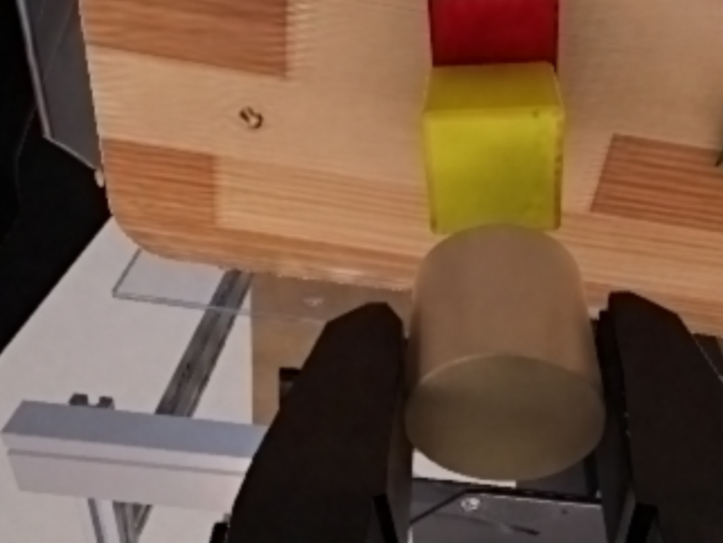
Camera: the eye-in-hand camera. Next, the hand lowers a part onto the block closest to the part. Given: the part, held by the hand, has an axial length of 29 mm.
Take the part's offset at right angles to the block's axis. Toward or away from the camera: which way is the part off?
Away from the camera

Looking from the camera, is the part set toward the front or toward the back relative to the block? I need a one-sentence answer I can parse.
It is set toward the back.

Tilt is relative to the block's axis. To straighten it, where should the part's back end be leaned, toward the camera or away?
It should be leaned toward the camera.

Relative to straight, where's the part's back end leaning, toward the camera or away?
It's leaning away from the camera.
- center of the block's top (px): (492, 177)
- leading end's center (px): (497, 290)
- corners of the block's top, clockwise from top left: (418, 116), (562, 109), (560, 233), (431, 238)
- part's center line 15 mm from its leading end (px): (500, 353)
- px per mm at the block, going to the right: 4.8
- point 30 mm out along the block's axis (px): (494, 258)
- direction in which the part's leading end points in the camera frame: [0.01, -0.65, 0.76]
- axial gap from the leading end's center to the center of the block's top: 36 mm
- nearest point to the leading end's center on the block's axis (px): (494, 278)
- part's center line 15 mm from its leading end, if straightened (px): (498, 348)
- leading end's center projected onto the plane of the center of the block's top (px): (495, 188)
